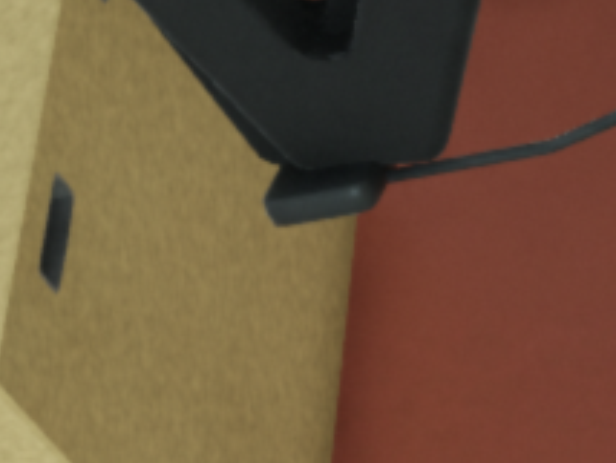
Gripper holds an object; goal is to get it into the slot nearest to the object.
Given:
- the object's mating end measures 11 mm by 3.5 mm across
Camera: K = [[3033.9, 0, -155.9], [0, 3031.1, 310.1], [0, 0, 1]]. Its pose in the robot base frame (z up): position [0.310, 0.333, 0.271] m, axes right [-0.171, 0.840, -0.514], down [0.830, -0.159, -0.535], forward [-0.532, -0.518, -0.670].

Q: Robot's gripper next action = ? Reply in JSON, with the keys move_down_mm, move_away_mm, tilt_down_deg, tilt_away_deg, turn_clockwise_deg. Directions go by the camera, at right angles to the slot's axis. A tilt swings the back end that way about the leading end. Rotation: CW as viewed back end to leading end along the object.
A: {"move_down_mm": 0.2, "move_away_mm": 0.0, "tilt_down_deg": 0, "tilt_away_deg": 3, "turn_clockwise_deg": -22}

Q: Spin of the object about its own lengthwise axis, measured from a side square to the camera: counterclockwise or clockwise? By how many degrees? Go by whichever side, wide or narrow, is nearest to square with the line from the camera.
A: Counterclockwise, 28°

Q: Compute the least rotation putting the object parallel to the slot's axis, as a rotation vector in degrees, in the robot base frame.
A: [-2, 0, 2]

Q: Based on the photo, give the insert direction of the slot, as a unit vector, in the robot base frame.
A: [0.00, -1.00, 0.00]

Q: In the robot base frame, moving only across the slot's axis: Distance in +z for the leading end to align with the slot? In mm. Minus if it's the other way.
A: -0.1

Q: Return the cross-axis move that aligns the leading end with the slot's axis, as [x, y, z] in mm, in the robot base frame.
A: [0.2, 0.0, -0.1]
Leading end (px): (279, 186)
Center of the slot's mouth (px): (57, 233)
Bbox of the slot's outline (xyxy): [38, 173, 74, 292]
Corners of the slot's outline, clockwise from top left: (55, 173), (74, 197), (58, 292), (38, 269)
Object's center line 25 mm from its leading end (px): (529, 139)
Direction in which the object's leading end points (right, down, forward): [-0.81, 0.15, 0.57]
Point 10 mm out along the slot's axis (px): (147, 215)
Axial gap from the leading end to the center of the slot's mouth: 23.9 mm
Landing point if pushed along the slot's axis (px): (56, 230)
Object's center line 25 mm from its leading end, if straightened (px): (534, 136)
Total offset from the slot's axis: 0.2 mm
